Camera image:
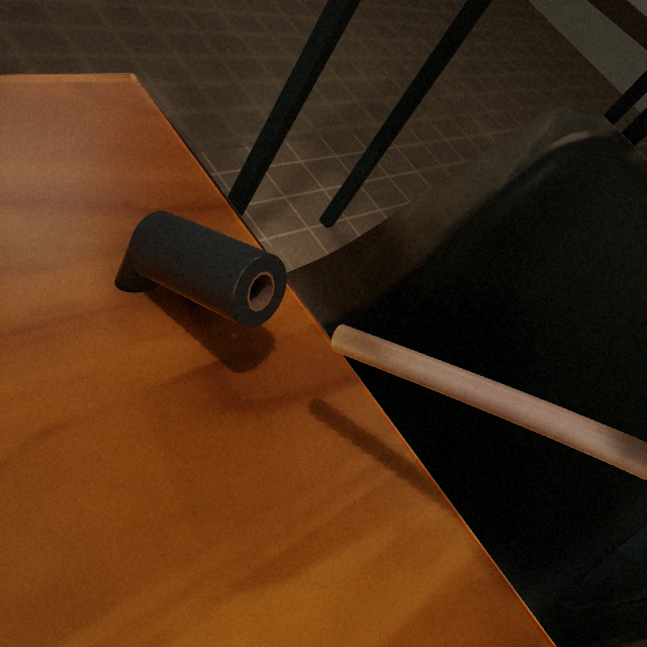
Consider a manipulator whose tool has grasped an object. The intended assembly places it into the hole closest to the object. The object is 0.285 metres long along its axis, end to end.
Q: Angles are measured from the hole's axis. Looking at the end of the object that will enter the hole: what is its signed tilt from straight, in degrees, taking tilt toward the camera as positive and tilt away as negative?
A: 6.5°
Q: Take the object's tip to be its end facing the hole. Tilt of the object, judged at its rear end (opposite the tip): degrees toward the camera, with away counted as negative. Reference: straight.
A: -6.5°
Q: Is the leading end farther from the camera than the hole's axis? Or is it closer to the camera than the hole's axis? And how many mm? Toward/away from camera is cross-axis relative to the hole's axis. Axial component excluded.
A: farther, 5 mm
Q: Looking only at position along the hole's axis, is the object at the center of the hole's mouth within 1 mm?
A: no
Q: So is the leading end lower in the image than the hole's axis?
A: yes
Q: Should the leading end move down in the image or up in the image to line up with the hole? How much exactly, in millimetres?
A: up, 3 mm
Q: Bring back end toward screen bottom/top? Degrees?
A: Toward screen bottom, 4.7°
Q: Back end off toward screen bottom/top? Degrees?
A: Toward screen top, 4.7°
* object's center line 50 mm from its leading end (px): (489, 392)
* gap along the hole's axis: 31 mm
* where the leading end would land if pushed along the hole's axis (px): (265, 303)
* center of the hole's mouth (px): (261, 291)
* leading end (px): (336, 337)
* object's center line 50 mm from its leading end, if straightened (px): (479, 403)
